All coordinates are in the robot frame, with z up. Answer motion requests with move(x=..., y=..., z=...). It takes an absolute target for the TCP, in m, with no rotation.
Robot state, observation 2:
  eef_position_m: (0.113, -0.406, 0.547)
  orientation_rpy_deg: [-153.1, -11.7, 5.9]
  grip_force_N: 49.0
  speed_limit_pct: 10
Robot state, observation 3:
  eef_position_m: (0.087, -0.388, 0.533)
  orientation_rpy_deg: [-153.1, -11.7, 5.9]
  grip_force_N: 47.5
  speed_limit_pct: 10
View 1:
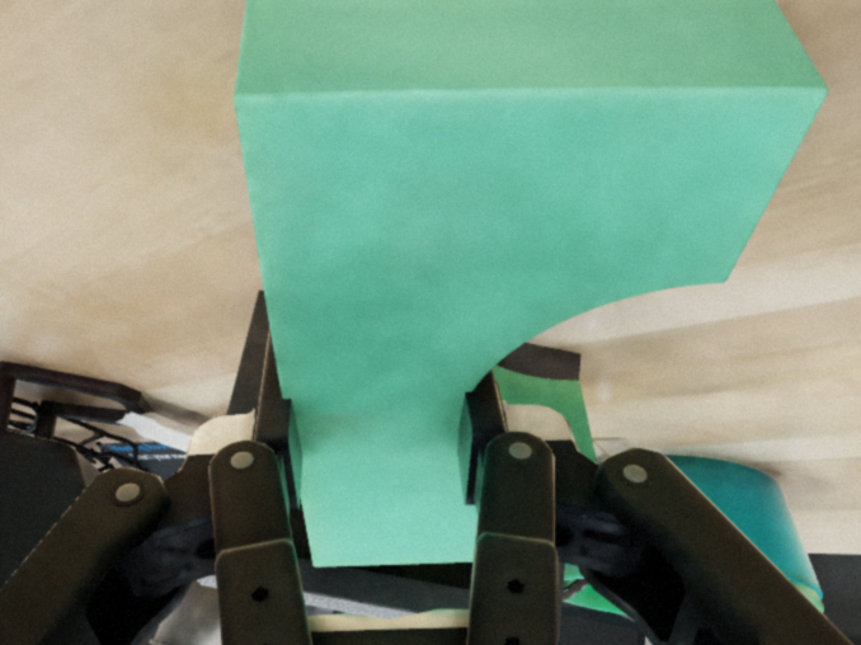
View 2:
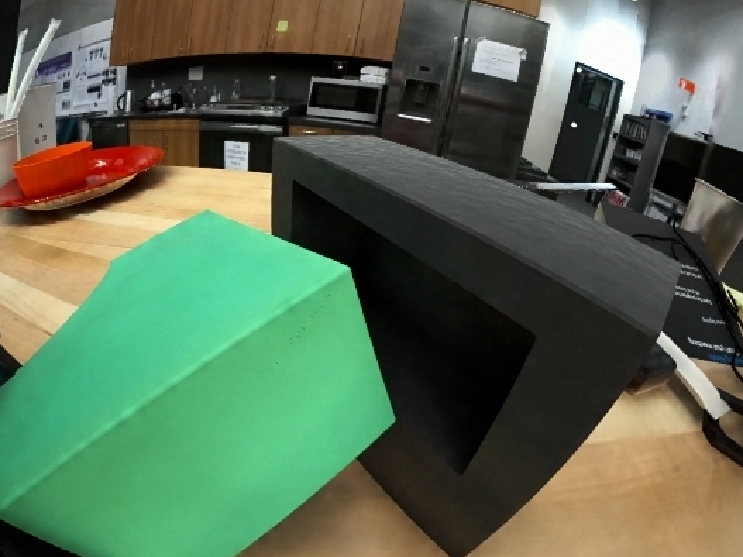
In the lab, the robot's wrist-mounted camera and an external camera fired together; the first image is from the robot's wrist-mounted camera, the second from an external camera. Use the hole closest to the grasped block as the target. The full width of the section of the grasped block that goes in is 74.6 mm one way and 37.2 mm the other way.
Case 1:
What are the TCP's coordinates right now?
(0.087, -0.388, 0.533)
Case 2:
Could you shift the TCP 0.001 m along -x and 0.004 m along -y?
move(x=0.086, y=-0.392, z=0.533)
